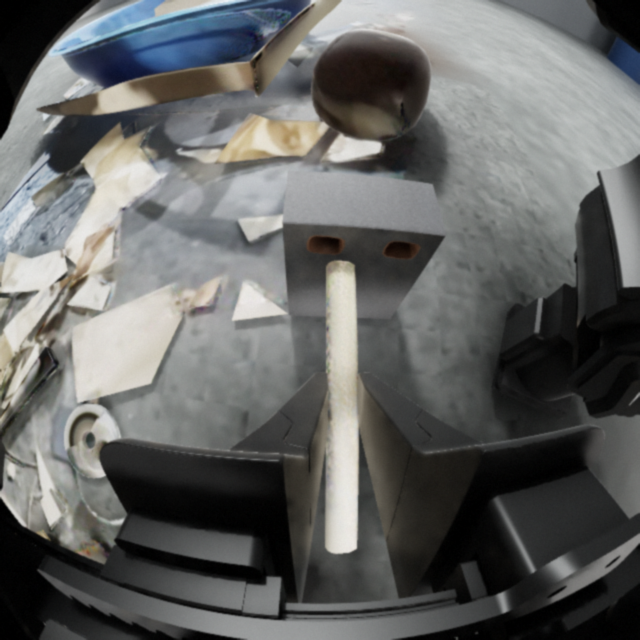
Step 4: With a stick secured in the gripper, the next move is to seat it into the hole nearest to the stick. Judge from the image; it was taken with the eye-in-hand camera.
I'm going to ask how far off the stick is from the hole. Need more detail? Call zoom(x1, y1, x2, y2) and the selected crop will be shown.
zoom(230, 180, 390, 340)
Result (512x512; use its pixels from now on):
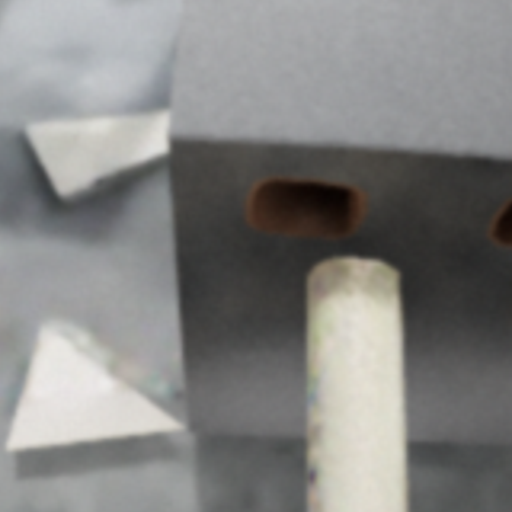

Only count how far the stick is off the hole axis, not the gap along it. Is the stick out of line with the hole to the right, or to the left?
right

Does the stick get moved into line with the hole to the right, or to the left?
left

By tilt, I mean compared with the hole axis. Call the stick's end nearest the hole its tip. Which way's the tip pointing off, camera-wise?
Toward the camera.

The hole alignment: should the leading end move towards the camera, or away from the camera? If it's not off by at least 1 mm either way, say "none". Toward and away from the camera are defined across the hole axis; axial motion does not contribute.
Towards

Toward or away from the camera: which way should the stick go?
Toward the camera

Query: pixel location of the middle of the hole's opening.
[305, 209]

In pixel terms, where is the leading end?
[352, 270]

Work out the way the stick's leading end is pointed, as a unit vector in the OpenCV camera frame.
[0.00, -0.96, 0.28]

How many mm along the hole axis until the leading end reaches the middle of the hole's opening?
8.1 mm

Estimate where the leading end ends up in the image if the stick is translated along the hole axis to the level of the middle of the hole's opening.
[351, 217]

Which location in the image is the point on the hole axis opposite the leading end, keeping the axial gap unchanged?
[305, 262]
